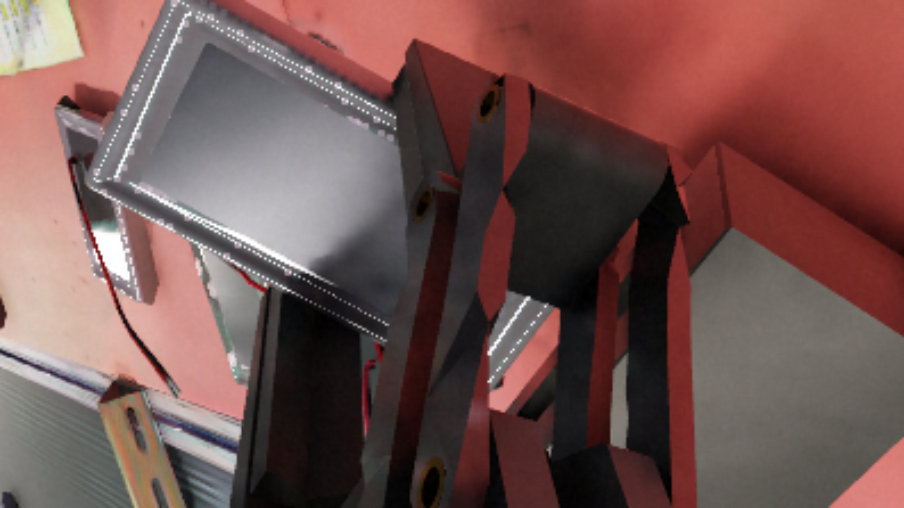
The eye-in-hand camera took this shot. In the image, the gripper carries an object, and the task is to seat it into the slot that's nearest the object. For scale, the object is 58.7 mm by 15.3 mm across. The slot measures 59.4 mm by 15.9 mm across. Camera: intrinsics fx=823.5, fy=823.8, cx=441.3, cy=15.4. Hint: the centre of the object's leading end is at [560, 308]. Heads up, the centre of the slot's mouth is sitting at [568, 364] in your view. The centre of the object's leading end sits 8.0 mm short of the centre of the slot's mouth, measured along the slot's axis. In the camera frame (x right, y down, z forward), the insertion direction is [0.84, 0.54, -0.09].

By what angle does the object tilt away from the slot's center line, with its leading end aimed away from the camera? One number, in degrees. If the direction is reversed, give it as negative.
8
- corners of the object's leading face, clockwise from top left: [623, 218], [625, 229], [500, 392], [501, 378]
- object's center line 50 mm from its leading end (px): [379, 209]
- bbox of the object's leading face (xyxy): [500, 218, 625, 392]
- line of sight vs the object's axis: 70°
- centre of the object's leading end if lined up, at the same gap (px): [539, 345]
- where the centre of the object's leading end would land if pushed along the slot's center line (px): [588, 327]
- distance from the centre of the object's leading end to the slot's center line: 9.9 mm
